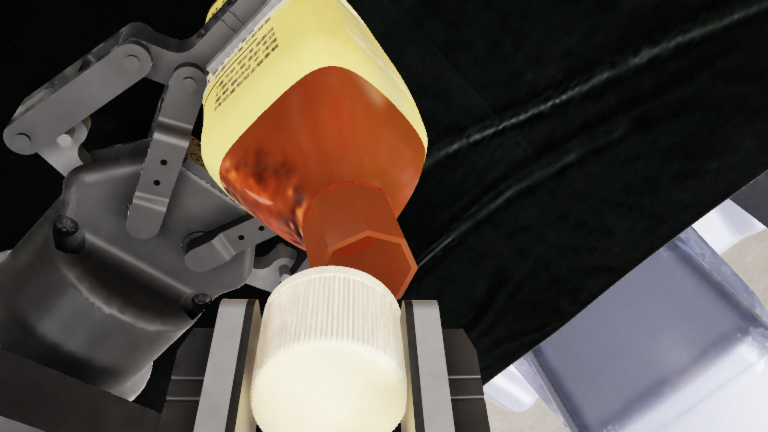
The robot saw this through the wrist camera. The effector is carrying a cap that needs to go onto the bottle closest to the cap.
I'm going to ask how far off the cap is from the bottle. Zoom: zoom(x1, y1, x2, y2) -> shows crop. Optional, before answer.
zoom(170, 172, 430, 432)
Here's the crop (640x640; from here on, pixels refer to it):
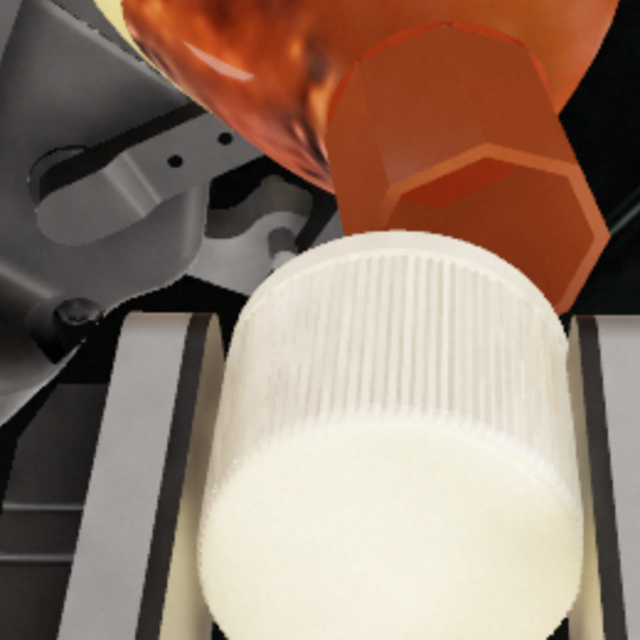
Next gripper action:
Tilt the cap's tail end 10° right and 9° away from the camera, pivoting on its leading end. Move the cap 10 mm right and 4 mm towards the camera. Then slide it straight on.
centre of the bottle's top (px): (484, 252)
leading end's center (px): (403, 369)
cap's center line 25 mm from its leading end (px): (394, 571)
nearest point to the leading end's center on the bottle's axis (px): (501, 302)
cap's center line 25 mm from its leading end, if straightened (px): (458, 591)
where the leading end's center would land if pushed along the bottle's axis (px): (390, 317)
